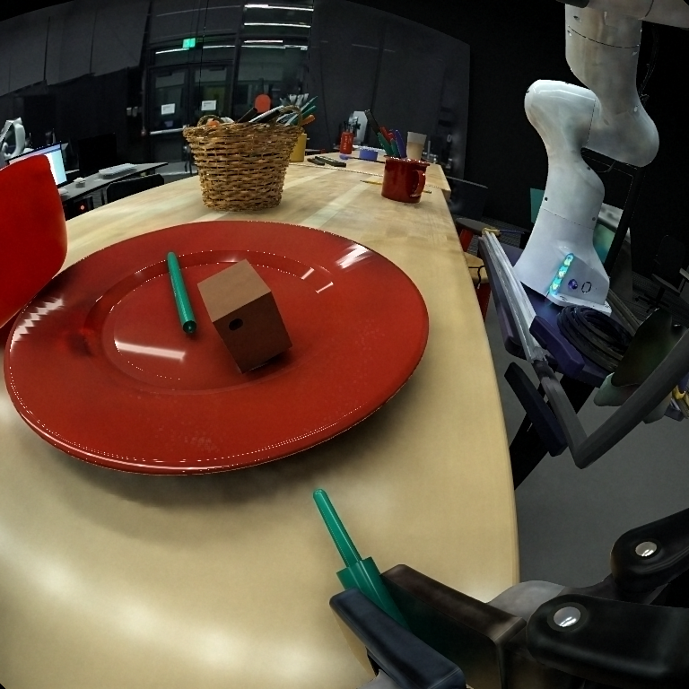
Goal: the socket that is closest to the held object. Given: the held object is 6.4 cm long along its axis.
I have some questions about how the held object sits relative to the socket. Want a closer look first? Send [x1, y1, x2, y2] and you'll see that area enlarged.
[40, 190, 470, 620]
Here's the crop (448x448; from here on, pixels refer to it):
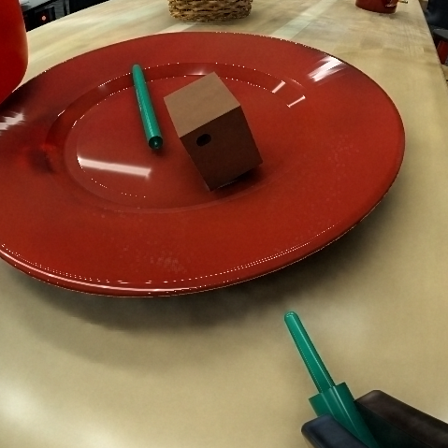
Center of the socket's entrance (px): (203, 139)
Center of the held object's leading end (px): (288, 312)
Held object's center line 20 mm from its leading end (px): (322, 380)
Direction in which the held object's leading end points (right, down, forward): [-0.44, -0.68, 0.59]
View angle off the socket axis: 35°
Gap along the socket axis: 83.9 mm
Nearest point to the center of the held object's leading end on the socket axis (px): (300, 305)
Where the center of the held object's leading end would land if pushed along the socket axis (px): (195, 143)

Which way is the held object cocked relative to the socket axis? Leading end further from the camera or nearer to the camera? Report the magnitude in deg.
Nearer, 7°

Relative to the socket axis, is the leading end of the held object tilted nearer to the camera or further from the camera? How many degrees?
Nearer, 7°

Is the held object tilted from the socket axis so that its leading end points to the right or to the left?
Right

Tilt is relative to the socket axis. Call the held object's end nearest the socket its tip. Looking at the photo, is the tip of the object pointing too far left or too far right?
It's pointing too far right.
